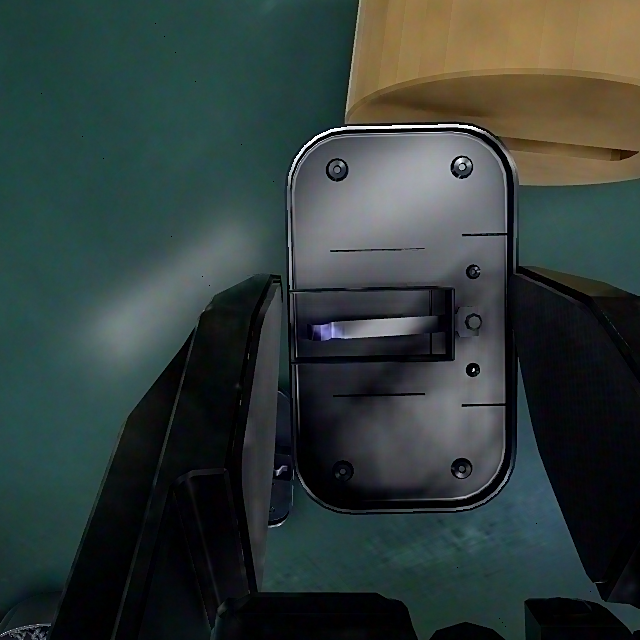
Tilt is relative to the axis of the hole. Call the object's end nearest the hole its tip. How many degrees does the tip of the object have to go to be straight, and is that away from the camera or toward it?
6°, away from the camera

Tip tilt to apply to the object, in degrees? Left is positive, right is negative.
-7°

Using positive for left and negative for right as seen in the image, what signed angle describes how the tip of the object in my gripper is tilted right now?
7°

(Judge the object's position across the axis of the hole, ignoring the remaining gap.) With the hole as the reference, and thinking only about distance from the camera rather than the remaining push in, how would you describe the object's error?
Closer to the camera than the target

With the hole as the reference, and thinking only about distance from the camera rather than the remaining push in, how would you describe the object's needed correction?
Further from the camera

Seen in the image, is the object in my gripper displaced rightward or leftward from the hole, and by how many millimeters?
Leftward, 21.7 mm

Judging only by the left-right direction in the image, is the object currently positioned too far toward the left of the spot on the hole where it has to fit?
Yes

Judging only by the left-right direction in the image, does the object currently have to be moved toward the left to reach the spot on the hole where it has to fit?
No
